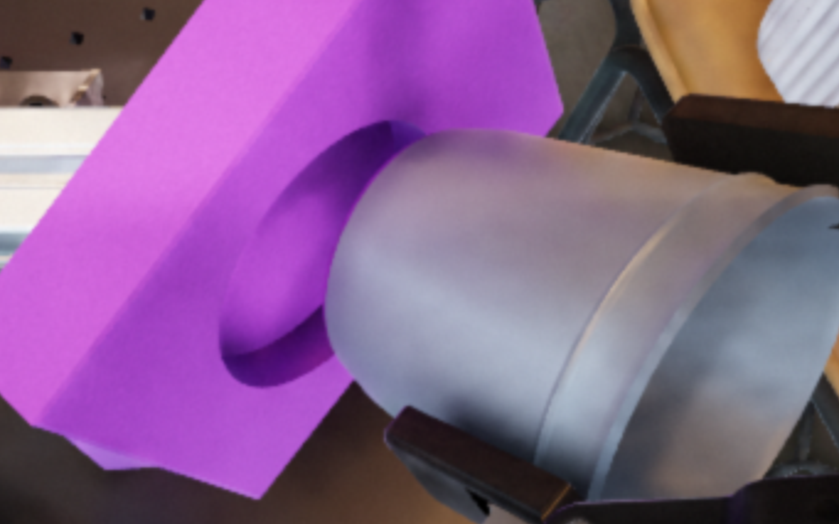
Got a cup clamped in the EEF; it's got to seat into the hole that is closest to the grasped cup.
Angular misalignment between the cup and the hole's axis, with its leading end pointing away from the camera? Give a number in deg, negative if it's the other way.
12

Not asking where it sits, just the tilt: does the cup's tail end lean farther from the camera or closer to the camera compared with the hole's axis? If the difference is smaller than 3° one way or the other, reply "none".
closer

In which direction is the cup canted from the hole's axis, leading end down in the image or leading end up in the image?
down

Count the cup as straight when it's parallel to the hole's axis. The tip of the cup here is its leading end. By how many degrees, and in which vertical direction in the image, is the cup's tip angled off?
6° down

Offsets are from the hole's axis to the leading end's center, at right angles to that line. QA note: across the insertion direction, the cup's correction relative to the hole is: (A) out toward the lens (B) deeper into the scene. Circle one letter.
A

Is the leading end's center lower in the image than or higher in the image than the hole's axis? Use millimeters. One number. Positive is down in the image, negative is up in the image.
-11.0

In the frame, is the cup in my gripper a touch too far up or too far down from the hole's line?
up

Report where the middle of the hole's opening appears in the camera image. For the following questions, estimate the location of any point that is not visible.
[333, 262]

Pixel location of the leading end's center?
[417, 257]

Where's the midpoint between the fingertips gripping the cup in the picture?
[522, 279]

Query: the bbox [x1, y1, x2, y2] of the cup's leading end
[320, 127, 504, 376]

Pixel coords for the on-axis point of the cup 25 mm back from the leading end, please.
[509, 302]

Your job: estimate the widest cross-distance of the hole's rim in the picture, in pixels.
312

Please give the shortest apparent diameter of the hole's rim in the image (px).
148

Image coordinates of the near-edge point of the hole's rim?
[262, 216]

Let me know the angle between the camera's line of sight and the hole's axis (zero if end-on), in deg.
61

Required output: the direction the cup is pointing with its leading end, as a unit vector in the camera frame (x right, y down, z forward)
[-0.64, -0.43, 0.64]

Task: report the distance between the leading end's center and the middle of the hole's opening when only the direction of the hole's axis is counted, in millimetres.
11.6

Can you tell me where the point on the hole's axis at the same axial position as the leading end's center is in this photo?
[373, 290]

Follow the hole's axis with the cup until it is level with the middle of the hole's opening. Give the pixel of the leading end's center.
[378, 230]

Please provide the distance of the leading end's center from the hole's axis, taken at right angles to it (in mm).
13.8
